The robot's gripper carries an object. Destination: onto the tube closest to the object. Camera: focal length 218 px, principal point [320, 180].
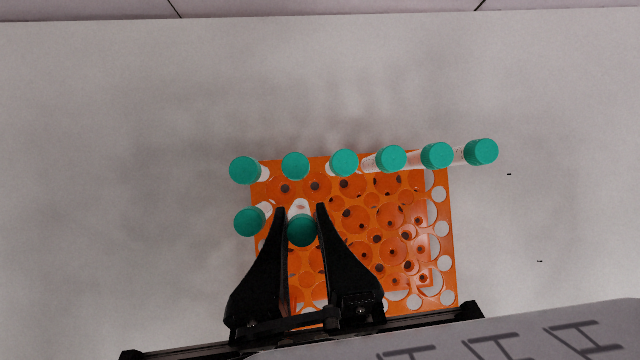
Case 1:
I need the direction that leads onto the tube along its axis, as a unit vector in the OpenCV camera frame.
[-0.07, 0.01, 1.00]

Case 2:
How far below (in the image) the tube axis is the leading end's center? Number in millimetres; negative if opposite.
9.0

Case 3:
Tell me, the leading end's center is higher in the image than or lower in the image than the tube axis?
lower

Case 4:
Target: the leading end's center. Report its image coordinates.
[302, 228]

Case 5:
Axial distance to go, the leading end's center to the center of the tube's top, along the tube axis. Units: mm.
Hard to tell when looking along the axis: probably 0 to 16 mm. A side view would settle it.

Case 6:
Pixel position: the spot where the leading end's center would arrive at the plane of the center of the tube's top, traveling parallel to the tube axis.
[302, 227]

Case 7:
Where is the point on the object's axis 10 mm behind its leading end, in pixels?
[301, 231]

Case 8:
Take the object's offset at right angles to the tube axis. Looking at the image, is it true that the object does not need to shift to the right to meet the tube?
Yes

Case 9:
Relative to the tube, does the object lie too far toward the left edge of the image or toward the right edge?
It lies too far toward the right edge.

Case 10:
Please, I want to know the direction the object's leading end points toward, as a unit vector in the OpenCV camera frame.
[-0.07, 0.00, 1.00]

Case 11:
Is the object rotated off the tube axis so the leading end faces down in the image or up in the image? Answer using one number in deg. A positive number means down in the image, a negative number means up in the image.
-1

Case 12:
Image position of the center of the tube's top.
[299, 215]
